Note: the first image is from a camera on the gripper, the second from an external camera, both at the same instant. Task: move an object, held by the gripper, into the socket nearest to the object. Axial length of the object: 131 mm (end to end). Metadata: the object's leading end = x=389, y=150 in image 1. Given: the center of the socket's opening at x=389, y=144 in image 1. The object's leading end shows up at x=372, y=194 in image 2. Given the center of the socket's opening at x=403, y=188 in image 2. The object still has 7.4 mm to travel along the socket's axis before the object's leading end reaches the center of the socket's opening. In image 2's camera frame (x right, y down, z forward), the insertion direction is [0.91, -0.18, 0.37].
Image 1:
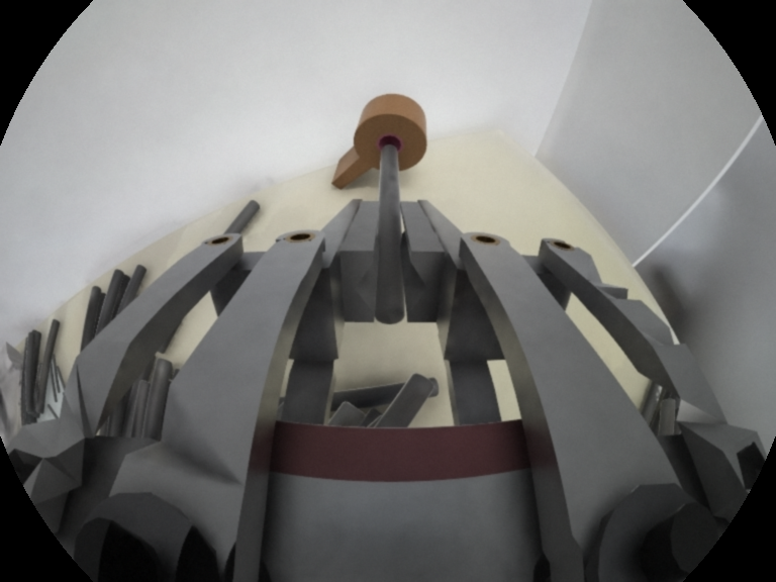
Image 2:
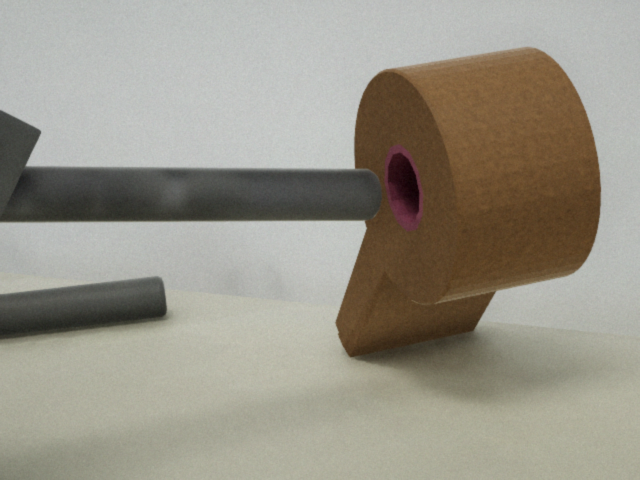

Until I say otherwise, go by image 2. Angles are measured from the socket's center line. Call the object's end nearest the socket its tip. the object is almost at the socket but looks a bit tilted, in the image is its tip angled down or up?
its tip is angled down.

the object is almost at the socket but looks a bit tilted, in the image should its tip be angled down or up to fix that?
its tip should be angled up.

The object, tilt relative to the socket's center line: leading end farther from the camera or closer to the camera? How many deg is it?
Farther, 7°
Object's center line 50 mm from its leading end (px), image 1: x=389, y=188
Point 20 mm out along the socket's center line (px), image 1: x=387, y=161
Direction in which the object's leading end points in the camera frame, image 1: [0.00, -0.79, 0.61]
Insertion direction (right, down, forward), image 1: [0.08, -0.89, 0.45]
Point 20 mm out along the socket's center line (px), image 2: x=318, y=203
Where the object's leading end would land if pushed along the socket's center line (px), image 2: x=403, y=189
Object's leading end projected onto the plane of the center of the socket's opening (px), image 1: x=390, y=145
